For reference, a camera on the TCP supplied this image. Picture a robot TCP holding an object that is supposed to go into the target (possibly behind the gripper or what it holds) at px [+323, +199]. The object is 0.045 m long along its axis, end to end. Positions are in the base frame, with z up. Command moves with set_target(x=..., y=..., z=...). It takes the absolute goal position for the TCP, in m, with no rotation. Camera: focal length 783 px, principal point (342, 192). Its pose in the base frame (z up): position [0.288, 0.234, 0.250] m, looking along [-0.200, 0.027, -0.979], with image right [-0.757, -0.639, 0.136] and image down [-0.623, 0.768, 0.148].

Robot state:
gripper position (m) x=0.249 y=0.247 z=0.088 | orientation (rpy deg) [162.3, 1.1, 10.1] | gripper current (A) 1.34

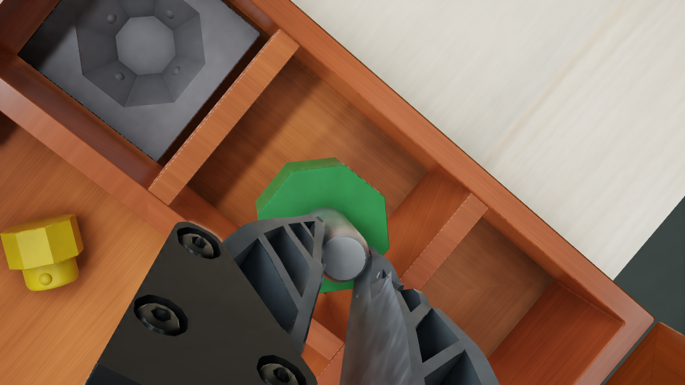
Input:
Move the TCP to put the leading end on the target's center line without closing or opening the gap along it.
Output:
set_target(x=0.250, y=0.242, z=0.088)

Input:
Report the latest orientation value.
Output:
[162.3, 1.1, 10.1]
